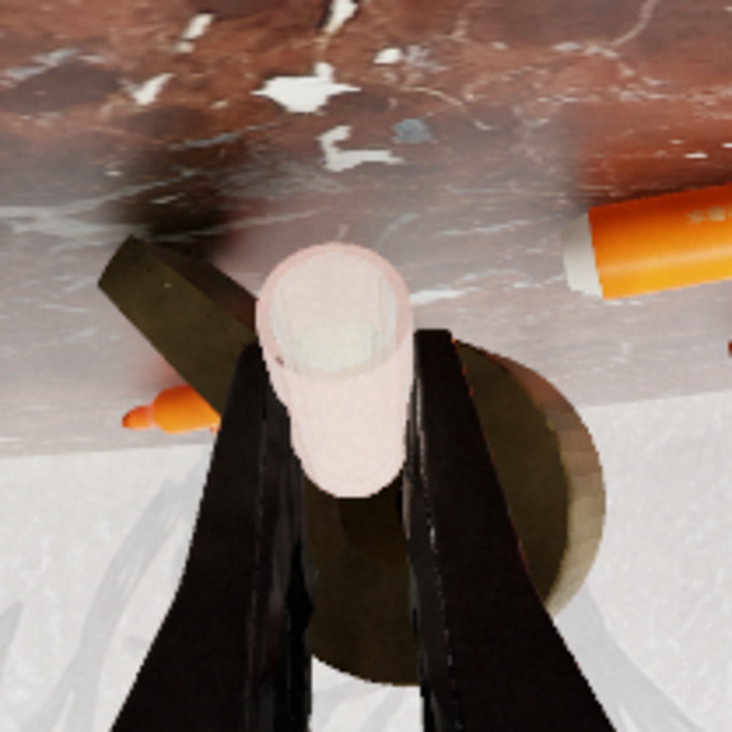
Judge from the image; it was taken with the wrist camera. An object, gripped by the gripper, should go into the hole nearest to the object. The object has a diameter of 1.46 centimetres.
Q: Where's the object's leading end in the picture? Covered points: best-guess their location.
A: (352, 441)

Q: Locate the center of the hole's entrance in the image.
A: (393, 510)

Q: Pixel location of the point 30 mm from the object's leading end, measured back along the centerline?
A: (336, 337)

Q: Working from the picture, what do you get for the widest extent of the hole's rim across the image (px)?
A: 117 px

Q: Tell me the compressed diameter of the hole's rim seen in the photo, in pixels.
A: 110 px

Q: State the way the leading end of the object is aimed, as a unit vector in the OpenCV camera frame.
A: [0.03, 0.47, 0.88]

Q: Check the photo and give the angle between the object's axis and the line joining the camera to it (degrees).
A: 20°

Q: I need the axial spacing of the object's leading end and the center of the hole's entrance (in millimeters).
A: 9 mm

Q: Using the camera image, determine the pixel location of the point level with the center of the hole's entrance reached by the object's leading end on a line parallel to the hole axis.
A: (380, 442)

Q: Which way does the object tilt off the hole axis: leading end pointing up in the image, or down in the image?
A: Down

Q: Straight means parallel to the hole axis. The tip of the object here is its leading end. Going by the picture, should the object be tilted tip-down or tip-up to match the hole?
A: tip-up

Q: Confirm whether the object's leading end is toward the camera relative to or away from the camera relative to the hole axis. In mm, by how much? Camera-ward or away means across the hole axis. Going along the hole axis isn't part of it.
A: Away, 1 mm

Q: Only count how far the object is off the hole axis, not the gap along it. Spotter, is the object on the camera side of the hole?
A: No

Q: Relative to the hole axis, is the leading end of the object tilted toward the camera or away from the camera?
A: Away

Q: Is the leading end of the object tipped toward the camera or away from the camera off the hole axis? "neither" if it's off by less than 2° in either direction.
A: Away

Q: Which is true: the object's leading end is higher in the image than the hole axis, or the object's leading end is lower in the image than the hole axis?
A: Higher

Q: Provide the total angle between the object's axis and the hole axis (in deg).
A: 27°
